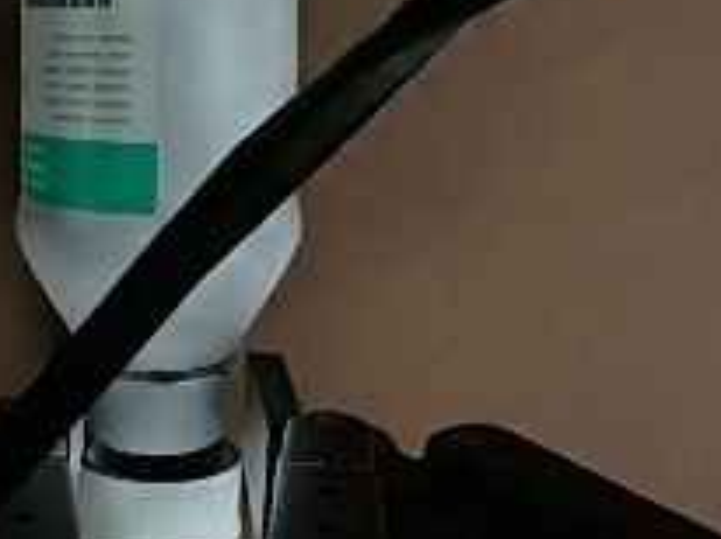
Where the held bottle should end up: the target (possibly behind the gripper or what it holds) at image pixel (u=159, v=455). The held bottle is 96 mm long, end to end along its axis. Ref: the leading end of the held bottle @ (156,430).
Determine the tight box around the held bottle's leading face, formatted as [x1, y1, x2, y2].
[90, 407, 223, 457]
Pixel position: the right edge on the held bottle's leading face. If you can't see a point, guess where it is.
(223,430)
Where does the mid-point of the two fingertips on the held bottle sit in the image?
(156,396)
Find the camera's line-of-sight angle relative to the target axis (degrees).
71
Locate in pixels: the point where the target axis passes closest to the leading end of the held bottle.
(159,425)
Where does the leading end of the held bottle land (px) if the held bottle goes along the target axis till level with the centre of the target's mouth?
(156,460)
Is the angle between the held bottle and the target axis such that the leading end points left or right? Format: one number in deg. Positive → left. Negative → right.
0
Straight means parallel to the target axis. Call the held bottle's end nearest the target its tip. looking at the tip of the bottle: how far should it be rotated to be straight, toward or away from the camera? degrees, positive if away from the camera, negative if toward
-5°
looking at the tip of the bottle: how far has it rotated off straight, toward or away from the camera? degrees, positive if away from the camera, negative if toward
+5°
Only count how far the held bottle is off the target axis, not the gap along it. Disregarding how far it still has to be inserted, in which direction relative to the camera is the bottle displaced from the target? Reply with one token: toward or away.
toward
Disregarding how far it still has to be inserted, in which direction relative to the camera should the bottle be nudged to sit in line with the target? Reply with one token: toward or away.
away
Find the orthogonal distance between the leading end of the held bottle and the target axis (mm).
3.1
